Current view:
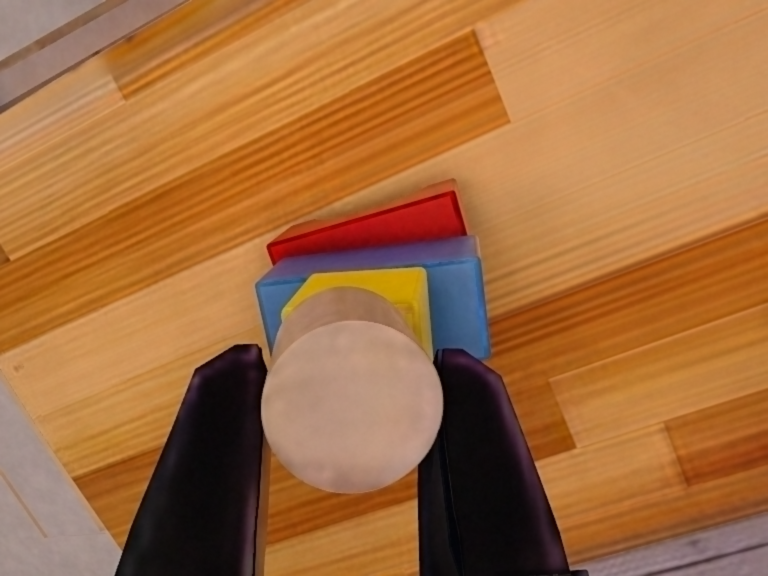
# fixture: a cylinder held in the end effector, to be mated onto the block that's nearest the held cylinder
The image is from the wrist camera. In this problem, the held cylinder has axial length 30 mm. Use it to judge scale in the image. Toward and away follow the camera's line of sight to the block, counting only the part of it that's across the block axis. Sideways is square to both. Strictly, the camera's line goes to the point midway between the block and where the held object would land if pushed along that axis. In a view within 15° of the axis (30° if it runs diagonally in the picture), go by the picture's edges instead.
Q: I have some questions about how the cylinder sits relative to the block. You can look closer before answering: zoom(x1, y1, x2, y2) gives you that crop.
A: zoom(170, 110, 530, 470)
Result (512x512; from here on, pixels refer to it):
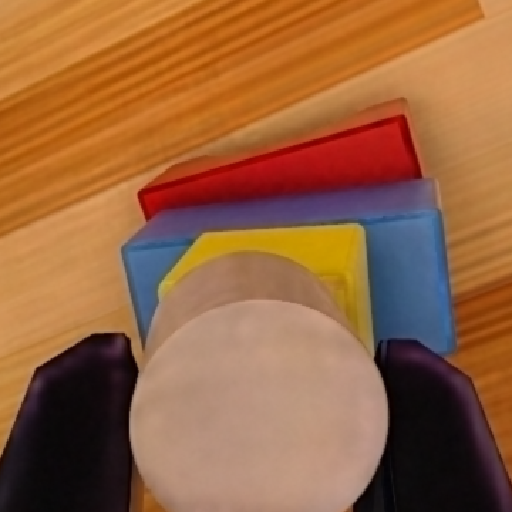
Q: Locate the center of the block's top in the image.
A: (262, 368)
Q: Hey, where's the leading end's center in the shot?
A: (248, 347)
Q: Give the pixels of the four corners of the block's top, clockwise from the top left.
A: (154, 285), (353, 275), (368, 449), (180, 454)
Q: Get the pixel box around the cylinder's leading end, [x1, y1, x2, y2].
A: [148, 250, 347, 441]
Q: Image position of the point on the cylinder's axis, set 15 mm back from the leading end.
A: (254, 382)
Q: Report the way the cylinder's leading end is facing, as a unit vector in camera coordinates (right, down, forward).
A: [-0.11, -0.18, 0.98]
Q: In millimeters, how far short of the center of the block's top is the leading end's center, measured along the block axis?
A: 8.1 mm
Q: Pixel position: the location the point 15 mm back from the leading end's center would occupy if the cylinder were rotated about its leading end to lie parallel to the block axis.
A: (226, 395)
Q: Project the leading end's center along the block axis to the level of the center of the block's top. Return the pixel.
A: (258, 326)
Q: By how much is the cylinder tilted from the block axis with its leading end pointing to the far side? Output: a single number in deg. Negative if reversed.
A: +12
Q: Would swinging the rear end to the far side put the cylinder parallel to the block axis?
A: yes
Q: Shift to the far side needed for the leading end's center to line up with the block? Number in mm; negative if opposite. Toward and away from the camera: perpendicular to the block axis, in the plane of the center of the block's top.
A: +6.3
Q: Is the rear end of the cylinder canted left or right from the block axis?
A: right
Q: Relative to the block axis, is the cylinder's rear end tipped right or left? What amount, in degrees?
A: right, 10 degrees
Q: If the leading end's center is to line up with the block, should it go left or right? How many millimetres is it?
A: right, 3.1 mm
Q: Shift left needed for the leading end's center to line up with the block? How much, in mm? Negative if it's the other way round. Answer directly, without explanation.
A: -3.1
